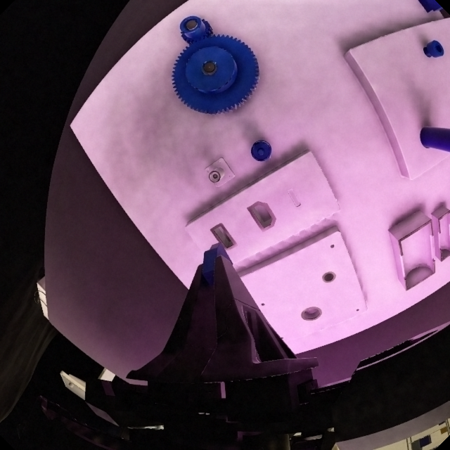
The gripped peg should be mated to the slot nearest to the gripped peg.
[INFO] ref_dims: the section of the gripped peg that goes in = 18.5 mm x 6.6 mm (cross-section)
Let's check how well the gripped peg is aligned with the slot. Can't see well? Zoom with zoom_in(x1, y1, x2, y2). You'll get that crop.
zoom_in(180, 190, 280, 290)
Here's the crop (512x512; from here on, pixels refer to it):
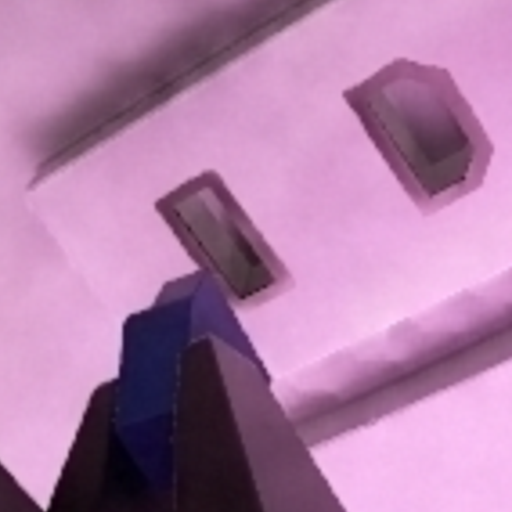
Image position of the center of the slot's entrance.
(224, 244)
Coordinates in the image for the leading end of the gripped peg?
(219, 332)
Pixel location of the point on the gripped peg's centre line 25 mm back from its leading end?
(171, 448)
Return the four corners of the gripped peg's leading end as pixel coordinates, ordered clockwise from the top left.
(164, 282), (208, 265), (273, 380), (229, 394)
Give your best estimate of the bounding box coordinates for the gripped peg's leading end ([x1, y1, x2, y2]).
[164, 265, 273, 394]
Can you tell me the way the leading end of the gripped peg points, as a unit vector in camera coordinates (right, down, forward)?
[0.20, -0.40, 0.89]
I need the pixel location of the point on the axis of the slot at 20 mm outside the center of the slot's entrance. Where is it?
(196, 309)
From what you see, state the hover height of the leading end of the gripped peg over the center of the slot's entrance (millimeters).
32.2 mm
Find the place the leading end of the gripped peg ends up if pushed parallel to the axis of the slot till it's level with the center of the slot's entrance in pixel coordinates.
(261, 221)
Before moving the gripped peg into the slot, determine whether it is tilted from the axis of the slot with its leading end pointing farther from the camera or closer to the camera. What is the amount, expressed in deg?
0°
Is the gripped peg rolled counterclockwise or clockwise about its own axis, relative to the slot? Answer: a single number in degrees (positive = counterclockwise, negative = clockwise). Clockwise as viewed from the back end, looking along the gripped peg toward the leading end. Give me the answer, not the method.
-7
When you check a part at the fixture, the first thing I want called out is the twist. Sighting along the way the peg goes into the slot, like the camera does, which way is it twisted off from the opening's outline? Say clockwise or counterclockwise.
clockwise
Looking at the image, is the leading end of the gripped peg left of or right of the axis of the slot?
right
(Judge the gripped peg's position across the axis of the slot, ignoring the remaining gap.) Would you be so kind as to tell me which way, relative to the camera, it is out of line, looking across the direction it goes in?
Toward the camera
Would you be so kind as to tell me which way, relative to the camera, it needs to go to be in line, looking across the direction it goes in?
Away from the camera
